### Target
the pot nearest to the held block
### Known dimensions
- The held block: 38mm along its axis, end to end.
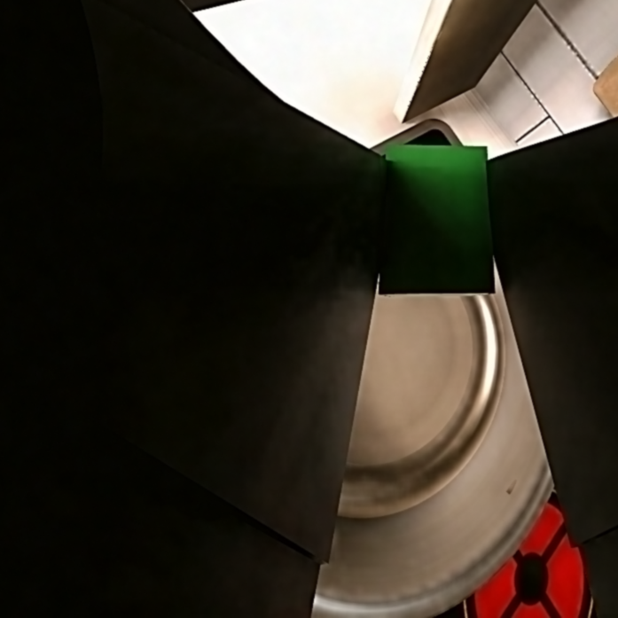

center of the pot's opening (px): (413, 362)
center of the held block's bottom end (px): (431, 239)
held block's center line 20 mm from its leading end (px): (434, 228)
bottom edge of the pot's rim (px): (406, 611)
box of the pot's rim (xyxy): [204, 190, 567, 616]
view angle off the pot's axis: 15.6 deg
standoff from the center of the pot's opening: 10.1 mm
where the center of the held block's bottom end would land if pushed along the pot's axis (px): (423, 244)
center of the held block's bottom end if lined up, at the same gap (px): (422, 366)
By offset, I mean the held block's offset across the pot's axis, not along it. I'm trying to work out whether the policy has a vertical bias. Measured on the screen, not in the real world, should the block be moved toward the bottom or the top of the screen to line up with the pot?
Bottom
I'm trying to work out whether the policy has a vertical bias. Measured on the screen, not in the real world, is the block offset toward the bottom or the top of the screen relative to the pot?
Top
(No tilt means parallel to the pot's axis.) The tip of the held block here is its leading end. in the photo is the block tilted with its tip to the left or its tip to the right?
right
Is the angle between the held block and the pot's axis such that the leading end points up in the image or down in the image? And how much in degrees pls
up, 1.3 deg
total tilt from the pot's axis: 14.6 deg
